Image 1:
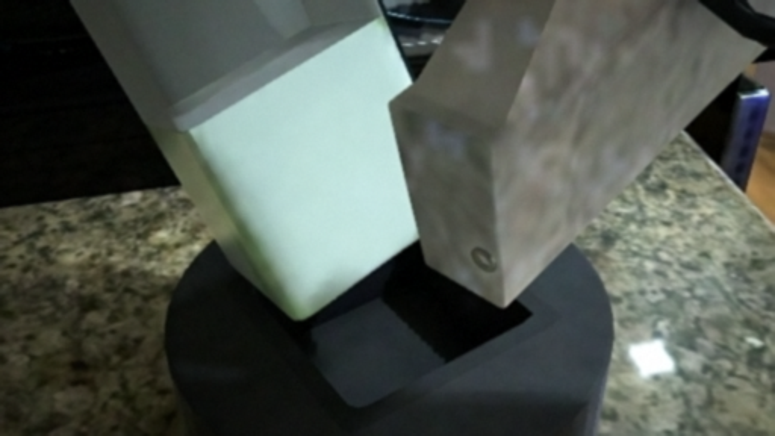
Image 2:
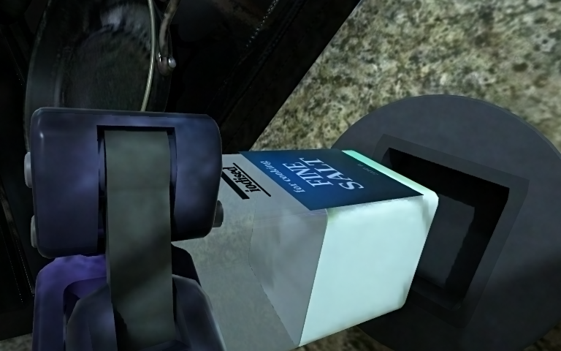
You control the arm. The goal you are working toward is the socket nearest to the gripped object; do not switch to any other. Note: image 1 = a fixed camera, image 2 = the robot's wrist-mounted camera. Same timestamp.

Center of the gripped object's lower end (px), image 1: (343, 237)
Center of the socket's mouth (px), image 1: (388, 301)
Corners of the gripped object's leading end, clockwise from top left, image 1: (230, 266), (377, 168), (470, 204), (299, 327)
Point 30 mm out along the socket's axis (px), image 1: (387, 238)
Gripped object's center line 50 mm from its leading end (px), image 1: (283, 124)
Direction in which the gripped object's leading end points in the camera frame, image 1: [0.40, 0.80, 0.44]
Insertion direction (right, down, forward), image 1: [0.02, 0.81, 0.59]
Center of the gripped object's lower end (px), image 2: (376, 224)
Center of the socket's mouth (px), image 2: (419, 224)
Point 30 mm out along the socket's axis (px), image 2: (405, 227)
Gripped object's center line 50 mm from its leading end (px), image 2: (311, 236)
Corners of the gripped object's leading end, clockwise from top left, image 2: (351, 148), (443, 194), (404, 309), (329, 244)
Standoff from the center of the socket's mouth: 21.6 mm
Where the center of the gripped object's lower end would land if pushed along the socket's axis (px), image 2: (388, 222)
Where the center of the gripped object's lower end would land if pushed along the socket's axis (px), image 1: (345, 281)
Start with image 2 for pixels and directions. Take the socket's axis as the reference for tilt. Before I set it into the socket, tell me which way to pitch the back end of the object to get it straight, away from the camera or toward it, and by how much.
Toward the camera by 24°
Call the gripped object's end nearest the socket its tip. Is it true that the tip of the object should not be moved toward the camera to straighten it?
Yes
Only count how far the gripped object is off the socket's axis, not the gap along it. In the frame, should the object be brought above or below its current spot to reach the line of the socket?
Below
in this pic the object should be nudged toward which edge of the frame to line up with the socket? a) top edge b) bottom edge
b
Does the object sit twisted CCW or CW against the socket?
It sits twisted 2° CW.
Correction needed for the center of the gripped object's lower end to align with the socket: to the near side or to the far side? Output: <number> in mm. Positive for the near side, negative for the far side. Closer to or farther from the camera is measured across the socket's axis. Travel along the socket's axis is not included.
19.8
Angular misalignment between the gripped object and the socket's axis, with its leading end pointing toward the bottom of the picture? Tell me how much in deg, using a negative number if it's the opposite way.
-2
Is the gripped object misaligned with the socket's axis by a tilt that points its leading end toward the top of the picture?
Yes
